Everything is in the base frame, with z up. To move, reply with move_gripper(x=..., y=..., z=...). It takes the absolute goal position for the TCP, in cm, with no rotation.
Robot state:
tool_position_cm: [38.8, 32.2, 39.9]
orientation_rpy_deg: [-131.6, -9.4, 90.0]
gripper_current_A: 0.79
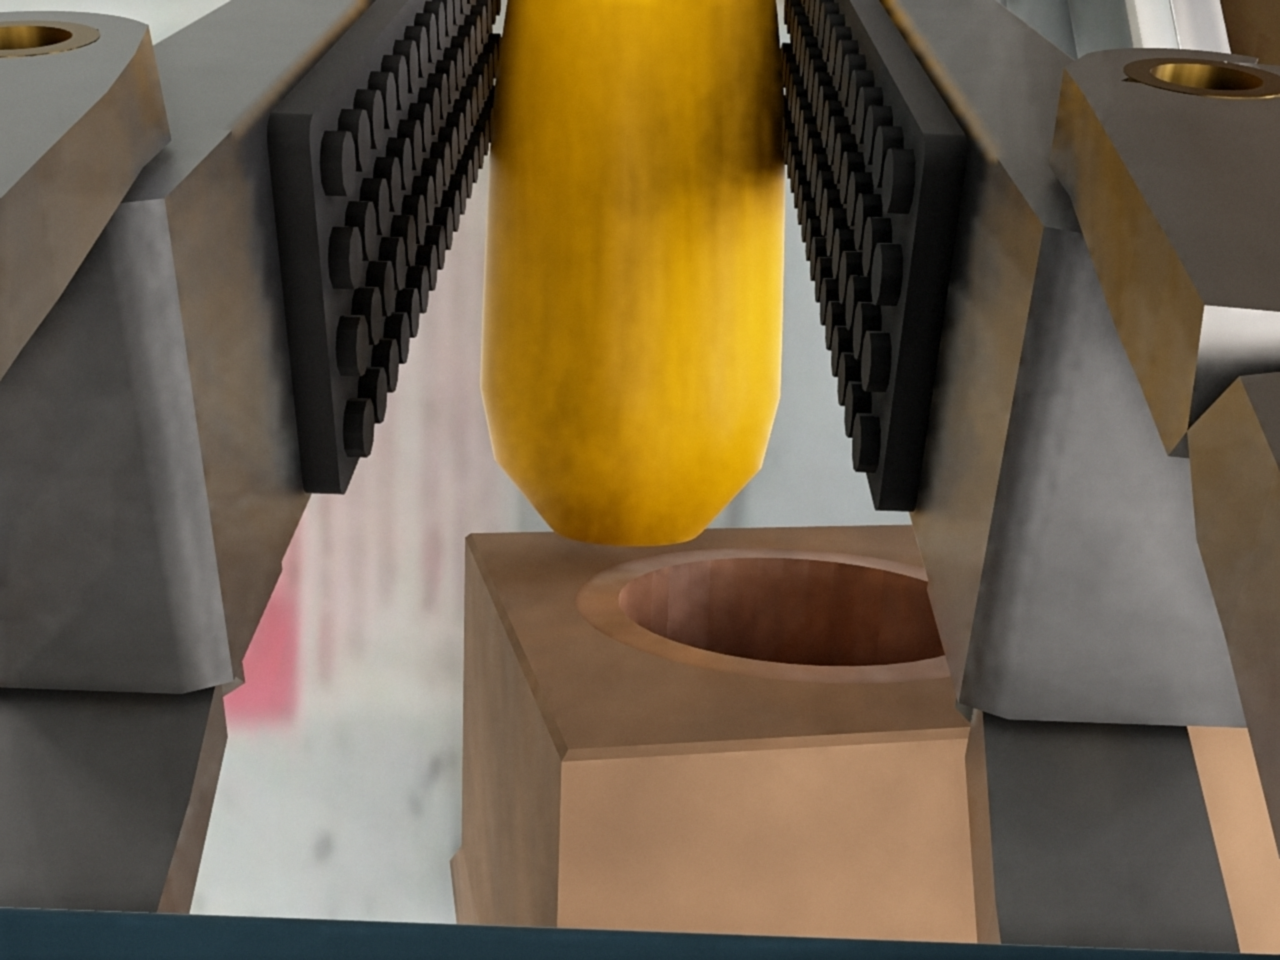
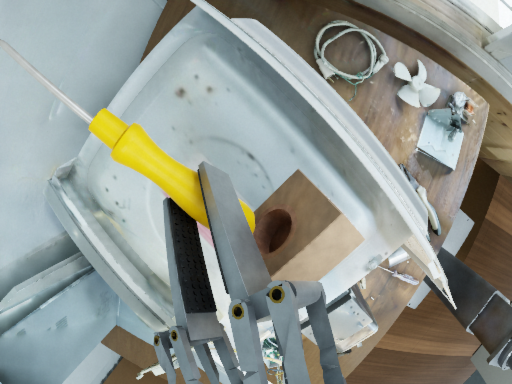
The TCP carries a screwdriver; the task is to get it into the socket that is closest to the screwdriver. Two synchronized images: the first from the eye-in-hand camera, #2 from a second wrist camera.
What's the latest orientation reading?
[-131.6, -9.4, 90.0]
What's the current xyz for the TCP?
[38.8, 32.2, 39.9]
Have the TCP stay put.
move_gripper(x=38.8, y=32.2, z=39.9)
